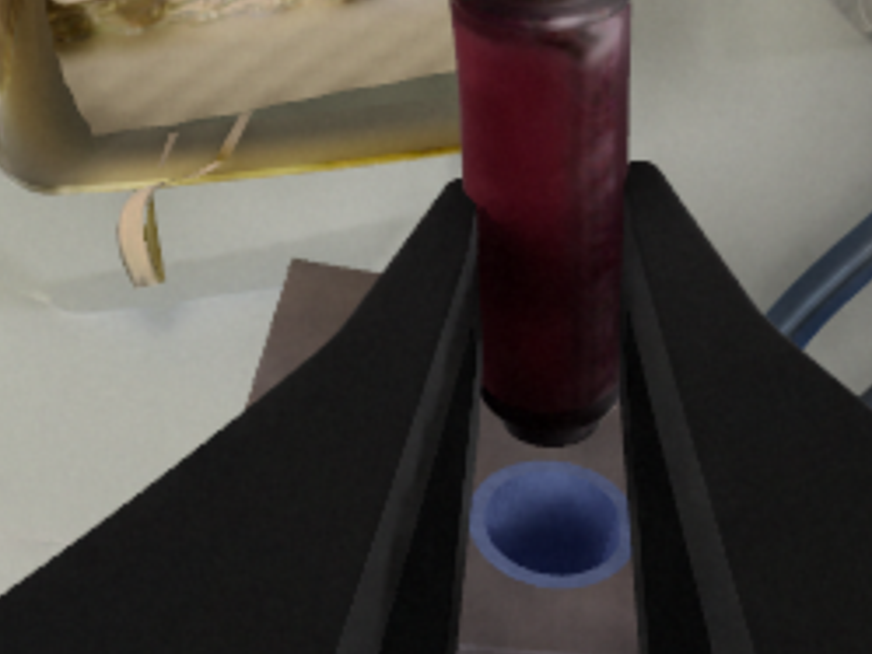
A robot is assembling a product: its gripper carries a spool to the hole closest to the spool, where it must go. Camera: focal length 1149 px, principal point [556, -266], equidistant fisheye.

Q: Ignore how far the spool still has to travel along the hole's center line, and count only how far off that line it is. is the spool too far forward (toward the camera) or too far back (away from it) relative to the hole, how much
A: too far forward, 2 mm
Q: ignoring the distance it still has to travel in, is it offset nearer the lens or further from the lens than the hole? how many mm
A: nearer the lens, 2 mm
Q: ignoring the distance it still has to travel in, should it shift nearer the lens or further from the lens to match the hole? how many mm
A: further from the lens, 2 mm
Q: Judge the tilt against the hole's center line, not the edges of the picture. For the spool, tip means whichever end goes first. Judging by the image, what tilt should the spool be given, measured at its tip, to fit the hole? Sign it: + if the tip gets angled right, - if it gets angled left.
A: -9°
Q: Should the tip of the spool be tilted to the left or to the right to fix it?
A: The tip should be tilted to the left.
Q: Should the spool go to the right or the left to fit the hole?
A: It should go to the right.
